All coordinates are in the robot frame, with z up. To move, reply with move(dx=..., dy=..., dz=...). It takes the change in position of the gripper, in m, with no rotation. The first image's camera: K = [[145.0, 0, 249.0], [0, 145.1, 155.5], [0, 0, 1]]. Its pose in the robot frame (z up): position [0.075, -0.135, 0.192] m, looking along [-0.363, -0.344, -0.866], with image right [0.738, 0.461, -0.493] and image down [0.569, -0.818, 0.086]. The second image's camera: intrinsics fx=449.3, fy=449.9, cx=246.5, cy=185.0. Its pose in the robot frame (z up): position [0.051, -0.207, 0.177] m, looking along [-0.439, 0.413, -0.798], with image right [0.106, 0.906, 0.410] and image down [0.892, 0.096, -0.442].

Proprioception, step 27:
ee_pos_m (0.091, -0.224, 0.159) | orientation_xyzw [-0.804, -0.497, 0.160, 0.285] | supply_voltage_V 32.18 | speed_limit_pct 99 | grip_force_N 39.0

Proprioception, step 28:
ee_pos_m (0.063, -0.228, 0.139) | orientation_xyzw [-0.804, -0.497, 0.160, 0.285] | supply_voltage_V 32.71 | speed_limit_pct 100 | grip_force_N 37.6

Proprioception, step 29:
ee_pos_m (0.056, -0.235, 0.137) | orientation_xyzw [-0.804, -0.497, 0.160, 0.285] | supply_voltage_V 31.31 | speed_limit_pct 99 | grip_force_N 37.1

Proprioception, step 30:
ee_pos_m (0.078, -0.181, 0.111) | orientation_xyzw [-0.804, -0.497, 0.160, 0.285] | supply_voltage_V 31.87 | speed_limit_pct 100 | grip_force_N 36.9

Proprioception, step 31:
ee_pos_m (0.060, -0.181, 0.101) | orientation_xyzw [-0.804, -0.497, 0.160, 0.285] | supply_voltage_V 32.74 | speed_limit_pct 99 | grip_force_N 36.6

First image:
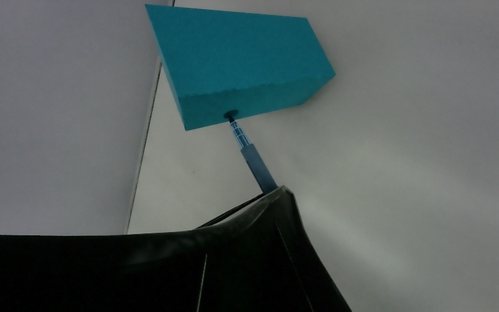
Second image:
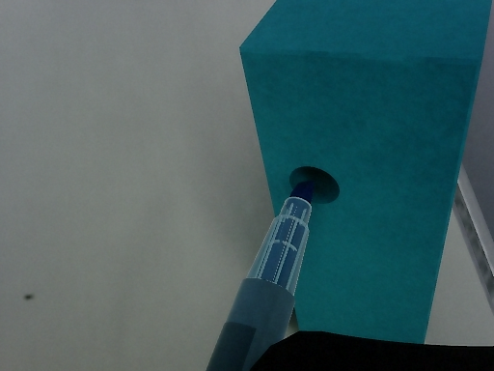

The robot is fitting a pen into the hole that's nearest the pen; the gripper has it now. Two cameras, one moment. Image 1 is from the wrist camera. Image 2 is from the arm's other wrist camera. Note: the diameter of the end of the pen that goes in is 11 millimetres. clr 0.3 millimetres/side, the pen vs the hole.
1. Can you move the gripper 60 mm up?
move(dx=0.000, dy=0.000, dz=0.060)
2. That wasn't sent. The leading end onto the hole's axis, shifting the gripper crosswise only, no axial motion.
move(dx=0.001, dy=0.002, dz=0.000)
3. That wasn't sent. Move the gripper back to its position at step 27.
move(dx=0.031, dy=-0.043, dz=0.058)
